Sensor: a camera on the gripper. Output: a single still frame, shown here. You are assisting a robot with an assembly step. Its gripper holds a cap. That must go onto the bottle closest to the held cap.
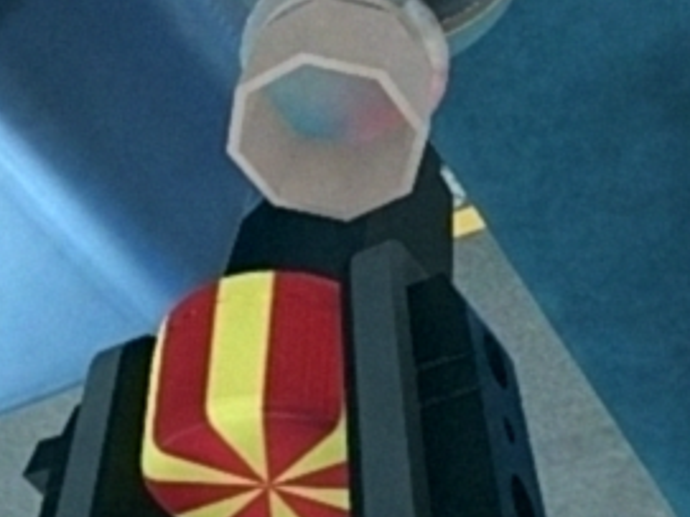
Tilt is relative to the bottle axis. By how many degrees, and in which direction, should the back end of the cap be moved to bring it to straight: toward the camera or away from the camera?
3°, toward the camera
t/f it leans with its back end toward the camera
false
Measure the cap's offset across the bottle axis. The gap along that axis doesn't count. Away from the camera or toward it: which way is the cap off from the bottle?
away
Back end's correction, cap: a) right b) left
b
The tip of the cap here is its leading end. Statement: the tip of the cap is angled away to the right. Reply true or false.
false
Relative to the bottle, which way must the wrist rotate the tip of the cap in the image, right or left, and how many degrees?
Right, 7 degrees
